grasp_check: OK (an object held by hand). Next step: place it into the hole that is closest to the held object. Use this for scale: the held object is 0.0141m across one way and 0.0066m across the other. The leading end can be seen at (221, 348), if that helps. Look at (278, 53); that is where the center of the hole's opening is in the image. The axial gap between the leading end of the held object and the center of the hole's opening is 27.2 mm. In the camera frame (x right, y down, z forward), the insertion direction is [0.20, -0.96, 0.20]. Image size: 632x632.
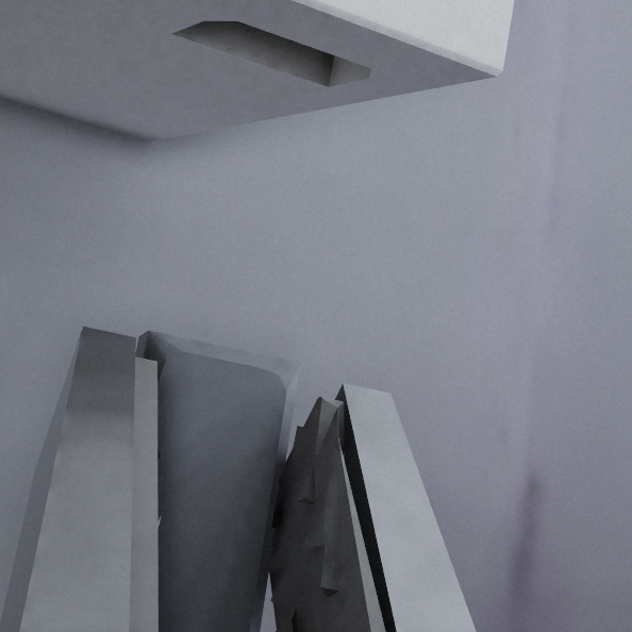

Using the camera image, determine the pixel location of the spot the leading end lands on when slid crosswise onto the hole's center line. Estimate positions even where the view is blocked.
(218, 347)
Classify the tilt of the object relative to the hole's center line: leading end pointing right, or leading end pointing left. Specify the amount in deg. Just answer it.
Left, 1°
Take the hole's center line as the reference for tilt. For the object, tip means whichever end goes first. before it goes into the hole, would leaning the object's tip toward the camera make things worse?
no
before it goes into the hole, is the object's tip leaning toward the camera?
no
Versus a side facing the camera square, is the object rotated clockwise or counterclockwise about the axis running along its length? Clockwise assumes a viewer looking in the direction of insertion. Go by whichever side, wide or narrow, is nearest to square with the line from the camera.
Clockwise
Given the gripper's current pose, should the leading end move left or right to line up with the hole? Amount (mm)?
Left, 0.3 mm
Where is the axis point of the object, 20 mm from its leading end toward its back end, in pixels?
(179, 587)
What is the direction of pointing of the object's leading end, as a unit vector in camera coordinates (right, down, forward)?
[0.17, -0.93, 0.34]
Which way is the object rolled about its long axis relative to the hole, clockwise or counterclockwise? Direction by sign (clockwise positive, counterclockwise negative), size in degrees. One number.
-14
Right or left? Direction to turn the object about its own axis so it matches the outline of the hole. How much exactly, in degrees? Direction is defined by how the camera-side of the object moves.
Right, 14°
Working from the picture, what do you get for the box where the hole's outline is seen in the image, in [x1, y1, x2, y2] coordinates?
[176, 20, 370, 86]
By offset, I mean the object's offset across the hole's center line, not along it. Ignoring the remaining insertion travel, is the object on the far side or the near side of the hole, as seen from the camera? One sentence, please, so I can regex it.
It is on the far side.
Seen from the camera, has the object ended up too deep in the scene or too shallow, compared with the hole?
Too deep
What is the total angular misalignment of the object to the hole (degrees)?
8°
